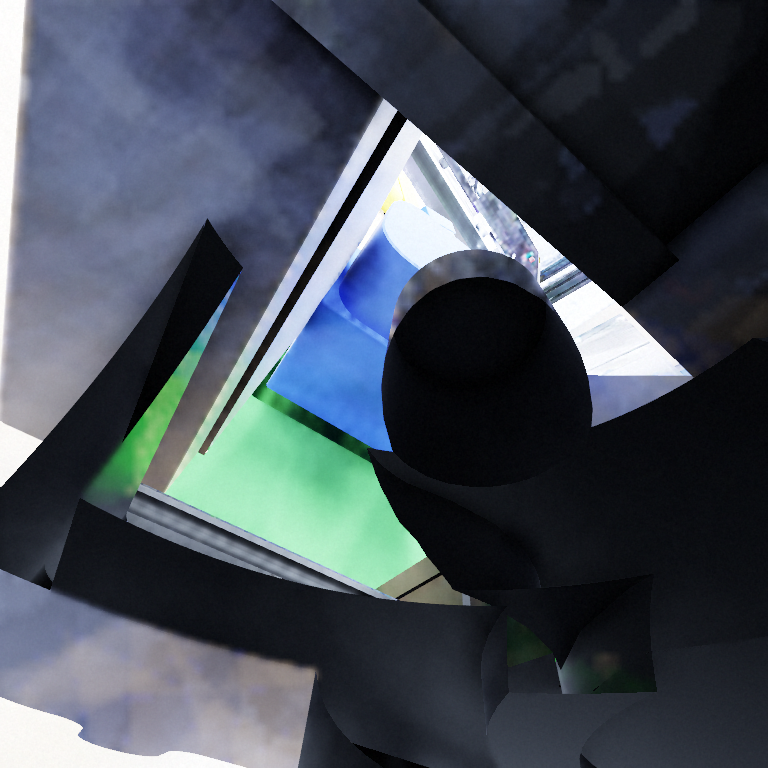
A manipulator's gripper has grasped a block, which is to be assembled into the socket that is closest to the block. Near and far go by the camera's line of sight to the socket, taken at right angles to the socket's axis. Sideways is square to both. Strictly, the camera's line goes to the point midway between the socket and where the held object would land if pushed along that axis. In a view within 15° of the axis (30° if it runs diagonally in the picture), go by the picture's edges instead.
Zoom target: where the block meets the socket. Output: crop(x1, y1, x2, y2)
crop(130, 230, 480, 580)
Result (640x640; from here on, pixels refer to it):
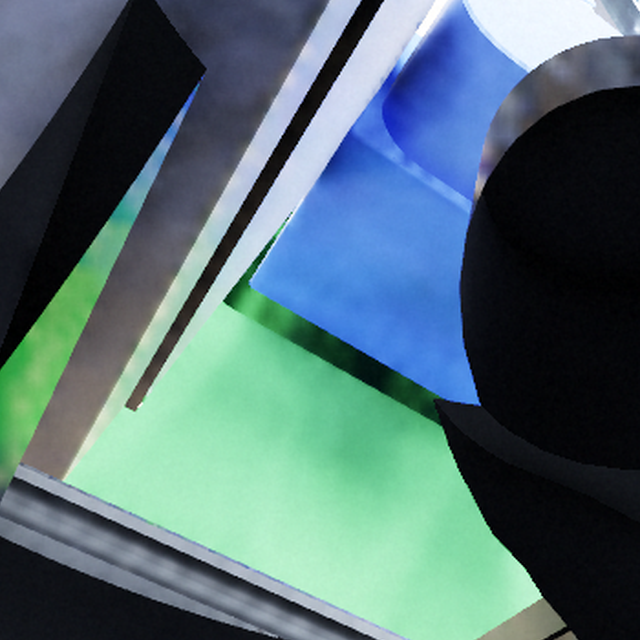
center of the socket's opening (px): (418, 326)
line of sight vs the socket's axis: 43°

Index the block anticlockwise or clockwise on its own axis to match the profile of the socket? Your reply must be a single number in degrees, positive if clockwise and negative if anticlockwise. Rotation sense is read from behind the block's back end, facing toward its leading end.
0

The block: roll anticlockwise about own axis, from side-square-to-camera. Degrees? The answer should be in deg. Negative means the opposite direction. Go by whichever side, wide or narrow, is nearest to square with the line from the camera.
20
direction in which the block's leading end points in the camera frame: [-0.55, 0.53, 0.65]
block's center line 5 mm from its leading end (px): (444, 302)
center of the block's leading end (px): (430, 315)
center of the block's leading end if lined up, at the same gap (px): (425, 320)

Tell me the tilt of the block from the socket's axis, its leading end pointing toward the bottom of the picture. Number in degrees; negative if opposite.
1
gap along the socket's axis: 2.6 mm

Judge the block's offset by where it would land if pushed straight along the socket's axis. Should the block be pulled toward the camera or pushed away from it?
pulled

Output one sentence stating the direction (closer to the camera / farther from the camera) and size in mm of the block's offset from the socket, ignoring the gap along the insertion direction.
The block is 1.8 mm farther from the camera.
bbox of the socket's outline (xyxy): [220, 176, 562, 483]
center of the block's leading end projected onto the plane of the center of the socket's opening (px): (424, 322)
